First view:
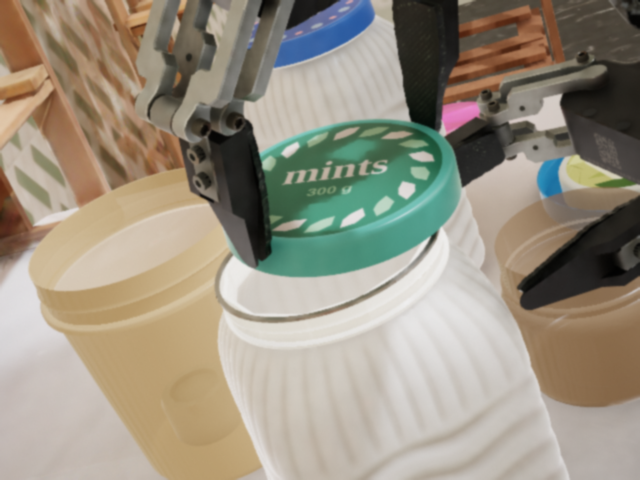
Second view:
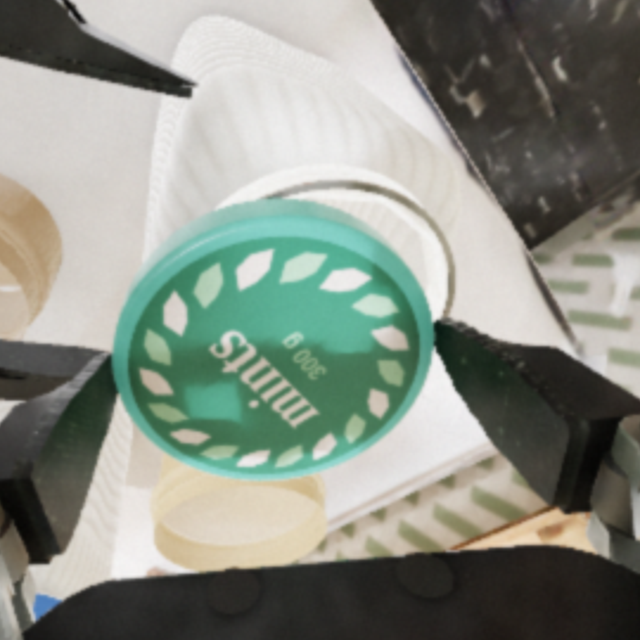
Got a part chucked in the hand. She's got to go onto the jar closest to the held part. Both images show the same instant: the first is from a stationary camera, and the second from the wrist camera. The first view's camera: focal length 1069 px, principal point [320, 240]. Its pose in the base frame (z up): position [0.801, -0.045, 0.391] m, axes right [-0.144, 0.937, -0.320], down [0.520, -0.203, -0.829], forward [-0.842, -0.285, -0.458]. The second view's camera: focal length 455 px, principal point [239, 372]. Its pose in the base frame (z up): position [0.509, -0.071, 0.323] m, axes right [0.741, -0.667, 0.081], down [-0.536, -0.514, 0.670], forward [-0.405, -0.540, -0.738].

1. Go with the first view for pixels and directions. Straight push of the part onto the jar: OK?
No. Tilt the part's rear end 4.6° to the left and 4.0° away from the viewer, pivoting on its leading end. Shift the part 1.11 cm to the left and 1.02 cm toward the viewer. Then guide it straight on.
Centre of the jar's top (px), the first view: [324, 248]
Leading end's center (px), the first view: [341, 205]
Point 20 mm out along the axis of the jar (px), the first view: [306, 201]
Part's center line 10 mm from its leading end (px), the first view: [335, 182]
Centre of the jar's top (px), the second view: [314, 323]
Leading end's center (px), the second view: [269, 351]
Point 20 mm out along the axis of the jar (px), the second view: [329, 366]
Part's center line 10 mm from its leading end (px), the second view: [273, 371]
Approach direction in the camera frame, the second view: [-0.08, -0.67, 0.74]
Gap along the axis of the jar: 0.85 cm
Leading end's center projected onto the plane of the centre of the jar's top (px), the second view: [266, 334]
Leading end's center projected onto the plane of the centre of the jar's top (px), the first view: [348, 225]
